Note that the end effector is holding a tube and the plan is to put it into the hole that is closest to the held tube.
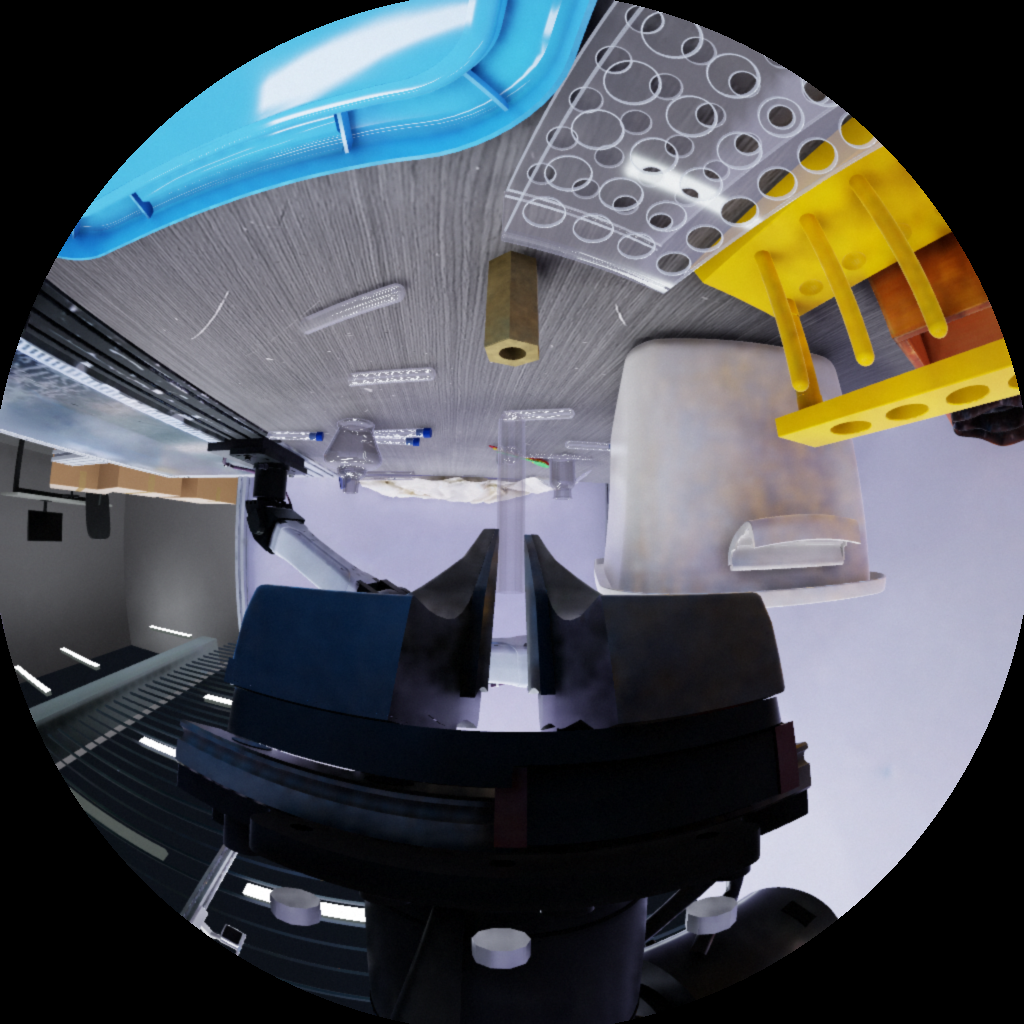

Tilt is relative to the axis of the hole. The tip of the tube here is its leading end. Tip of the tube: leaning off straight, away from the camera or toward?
Away
